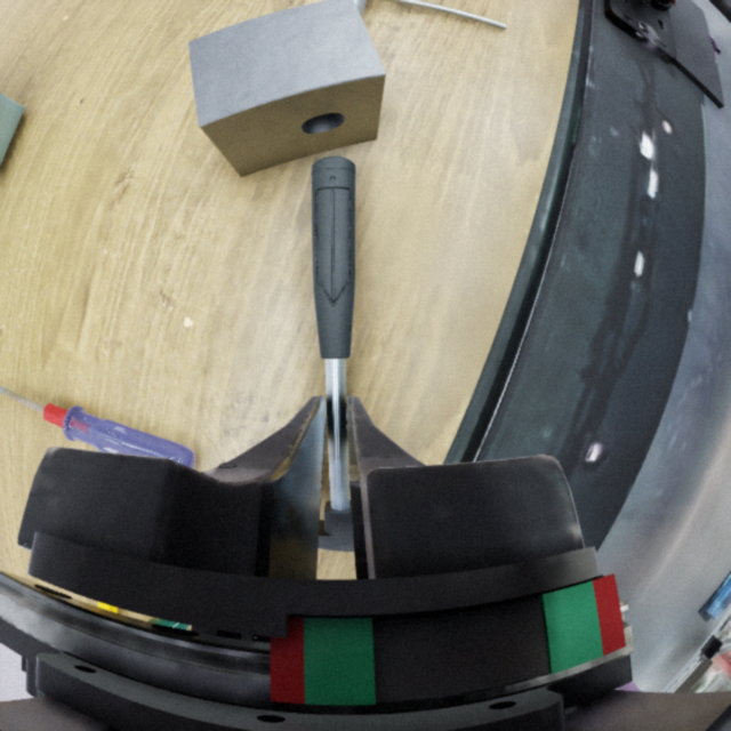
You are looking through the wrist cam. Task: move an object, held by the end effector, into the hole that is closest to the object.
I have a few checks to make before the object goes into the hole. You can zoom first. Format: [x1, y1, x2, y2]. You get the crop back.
[240, 100, 460, 320]
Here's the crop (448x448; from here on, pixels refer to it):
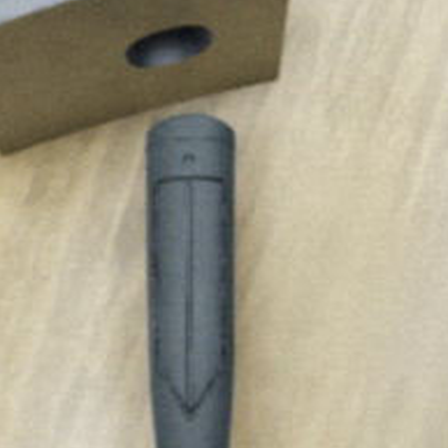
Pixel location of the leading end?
[191, 126]
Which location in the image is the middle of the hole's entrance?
[169, 47]
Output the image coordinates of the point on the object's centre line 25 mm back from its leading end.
[190, 236]
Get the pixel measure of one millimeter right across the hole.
4.7
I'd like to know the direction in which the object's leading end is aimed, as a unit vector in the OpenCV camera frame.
[-0.01, -1.00, -0.10]
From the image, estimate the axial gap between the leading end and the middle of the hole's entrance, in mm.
19.8
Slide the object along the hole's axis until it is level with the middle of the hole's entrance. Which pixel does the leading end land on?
[168, 51]
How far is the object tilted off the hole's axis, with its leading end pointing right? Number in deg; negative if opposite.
14.6
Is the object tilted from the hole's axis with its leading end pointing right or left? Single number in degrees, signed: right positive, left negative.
14.6
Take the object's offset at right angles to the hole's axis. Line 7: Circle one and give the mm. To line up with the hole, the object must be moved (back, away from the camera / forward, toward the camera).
Forward, toward the camera, 1.7 mm
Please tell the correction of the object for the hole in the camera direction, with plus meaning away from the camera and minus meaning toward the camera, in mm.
-1.7 mm
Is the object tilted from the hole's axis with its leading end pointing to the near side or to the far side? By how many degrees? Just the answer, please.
2.4 deg to the far side
